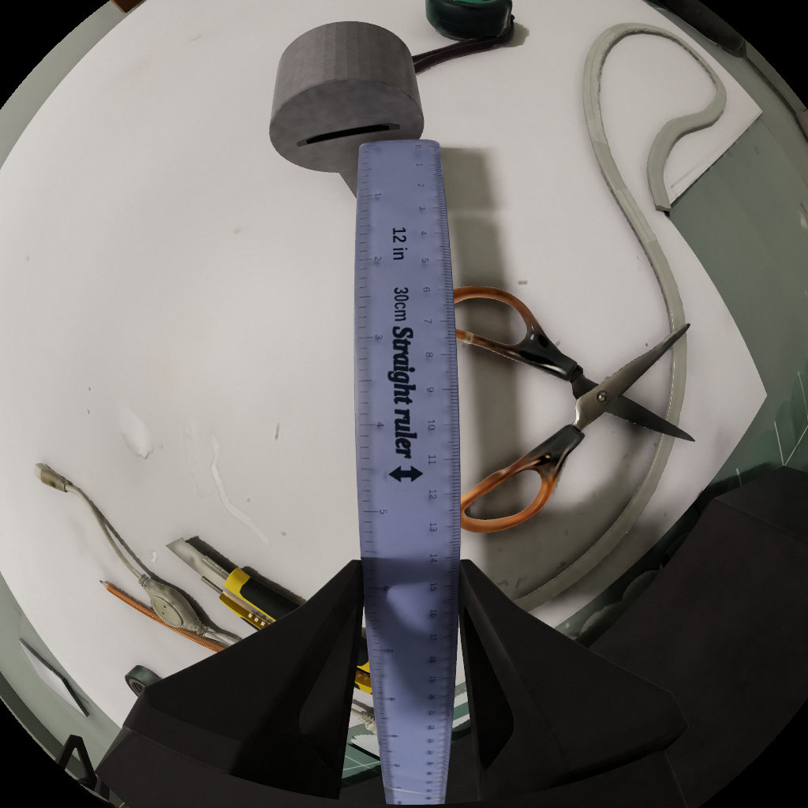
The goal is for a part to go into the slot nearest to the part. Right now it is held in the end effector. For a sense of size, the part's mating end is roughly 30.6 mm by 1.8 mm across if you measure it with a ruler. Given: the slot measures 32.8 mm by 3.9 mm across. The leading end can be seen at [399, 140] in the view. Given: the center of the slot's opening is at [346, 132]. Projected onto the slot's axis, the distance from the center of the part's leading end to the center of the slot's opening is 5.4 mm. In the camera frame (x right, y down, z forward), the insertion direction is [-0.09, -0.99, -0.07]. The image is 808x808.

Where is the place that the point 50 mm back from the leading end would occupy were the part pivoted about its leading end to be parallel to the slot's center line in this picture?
[412, 253]
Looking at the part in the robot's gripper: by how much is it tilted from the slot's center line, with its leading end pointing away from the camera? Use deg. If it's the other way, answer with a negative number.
6
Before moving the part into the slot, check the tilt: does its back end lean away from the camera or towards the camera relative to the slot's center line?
Towards
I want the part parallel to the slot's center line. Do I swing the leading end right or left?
Left
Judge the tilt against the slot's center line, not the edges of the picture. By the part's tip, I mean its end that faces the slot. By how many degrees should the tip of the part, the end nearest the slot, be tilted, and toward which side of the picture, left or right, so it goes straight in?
4° to the left
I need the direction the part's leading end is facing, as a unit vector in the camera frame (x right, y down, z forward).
[-0.03, -1.00, 0.04]
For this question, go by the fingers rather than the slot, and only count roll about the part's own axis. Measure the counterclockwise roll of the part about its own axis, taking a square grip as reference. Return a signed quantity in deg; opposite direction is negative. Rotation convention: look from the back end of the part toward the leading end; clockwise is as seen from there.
0
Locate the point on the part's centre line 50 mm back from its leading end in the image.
[402, 246]
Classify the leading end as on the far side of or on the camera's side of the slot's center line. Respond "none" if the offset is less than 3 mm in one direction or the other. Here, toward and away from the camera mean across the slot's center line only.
none
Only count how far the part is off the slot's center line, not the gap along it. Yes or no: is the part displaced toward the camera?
No
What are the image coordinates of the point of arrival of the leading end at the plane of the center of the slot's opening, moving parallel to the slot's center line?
[397, 131]
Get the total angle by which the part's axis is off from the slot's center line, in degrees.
8°
